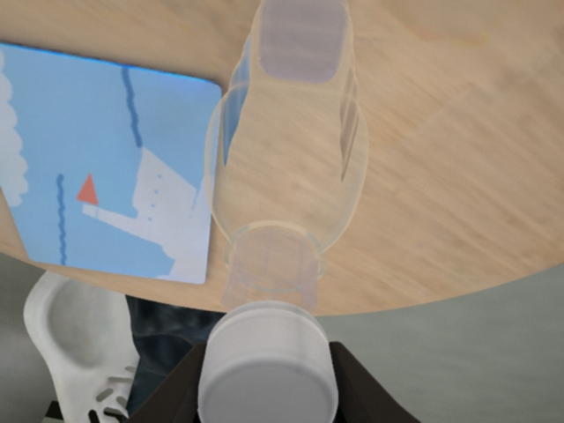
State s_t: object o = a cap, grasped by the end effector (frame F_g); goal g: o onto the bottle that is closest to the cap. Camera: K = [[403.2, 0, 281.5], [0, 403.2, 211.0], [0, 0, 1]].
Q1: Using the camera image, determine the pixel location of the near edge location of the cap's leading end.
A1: (271, 296)
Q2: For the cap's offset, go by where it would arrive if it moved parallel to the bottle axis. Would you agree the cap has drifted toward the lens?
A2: No
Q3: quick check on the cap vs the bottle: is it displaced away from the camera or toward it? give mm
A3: away from the camera, 5.3 mm
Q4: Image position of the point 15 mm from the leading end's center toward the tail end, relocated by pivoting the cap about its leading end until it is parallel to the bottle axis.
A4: (261, 400)
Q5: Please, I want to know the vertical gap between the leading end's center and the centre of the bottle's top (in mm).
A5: 9.1
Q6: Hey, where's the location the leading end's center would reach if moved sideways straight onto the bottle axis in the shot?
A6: (264, 334)
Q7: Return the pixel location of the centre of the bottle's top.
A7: (268, 304)
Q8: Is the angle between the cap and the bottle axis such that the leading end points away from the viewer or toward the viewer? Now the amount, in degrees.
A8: 20° away
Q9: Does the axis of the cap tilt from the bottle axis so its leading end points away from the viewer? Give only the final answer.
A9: Yes
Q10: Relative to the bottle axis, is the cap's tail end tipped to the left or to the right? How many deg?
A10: 4° right
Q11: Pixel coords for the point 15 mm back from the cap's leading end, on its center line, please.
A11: (267, 388)
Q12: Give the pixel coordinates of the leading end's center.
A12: (267, 344)
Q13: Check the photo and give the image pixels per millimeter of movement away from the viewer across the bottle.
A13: 2.0
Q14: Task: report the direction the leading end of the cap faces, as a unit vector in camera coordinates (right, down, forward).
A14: [-0.03, -0.40, 0.91]
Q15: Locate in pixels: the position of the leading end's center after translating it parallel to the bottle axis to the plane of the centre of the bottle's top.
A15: (271, 315)
